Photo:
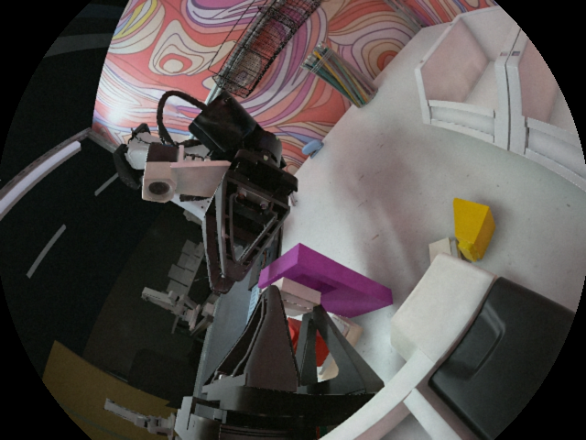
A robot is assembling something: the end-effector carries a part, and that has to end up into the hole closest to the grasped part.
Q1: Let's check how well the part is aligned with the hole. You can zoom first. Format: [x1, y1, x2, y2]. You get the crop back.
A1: [200, 210, 350, 360]
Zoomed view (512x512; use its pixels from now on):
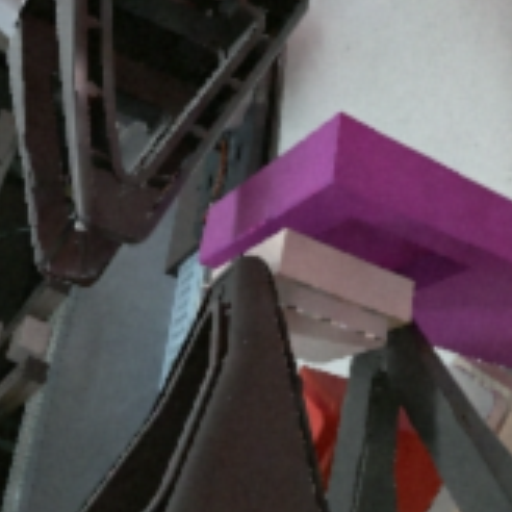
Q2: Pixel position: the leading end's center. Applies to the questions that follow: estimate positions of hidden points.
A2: (310, 277)
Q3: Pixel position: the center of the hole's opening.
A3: (366, 267)
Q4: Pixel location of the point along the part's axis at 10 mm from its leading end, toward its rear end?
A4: (303, 319)
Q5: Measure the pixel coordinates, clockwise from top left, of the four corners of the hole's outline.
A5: (263, 264), (352, 216), (472, 267), (376, 306)
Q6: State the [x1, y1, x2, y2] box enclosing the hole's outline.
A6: [263, 216, 472, 306]
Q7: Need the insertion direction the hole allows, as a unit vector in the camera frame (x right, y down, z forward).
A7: [0.11, -0.72, 0.69]
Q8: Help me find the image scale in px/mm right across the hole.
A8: 4.5
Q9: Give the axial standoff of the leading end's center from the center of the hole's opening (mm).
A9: 5
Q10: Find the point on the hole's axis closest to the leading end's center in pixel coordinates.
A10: (364, 286)
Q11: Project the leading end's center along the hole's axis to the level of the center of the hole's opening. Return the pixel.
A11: (312, 257)
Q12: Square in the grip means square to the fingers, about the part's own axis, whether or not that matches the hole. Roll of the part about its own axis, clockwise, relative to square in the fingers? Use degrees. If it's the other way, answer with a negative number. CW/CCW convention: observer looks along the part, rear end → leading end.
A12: +1
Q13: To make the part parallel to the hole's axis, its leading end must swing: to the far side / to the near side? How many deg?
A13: 0°
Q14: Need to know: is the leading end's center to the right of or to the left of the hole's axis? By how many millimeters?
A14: 12 mm left
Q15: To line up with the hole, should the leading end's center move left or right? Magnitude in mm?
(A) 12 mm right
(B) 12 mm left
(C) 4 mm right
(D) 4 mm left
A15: A
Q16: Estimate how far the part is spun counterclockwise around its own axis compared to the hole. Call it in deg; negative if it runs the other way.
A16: +1
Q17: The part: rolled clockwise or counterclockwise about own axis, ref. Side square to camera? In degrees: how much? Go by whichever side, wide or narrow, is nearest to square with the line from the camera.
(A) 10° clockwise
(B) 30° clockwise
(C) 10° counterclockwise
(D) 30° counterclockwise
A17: B
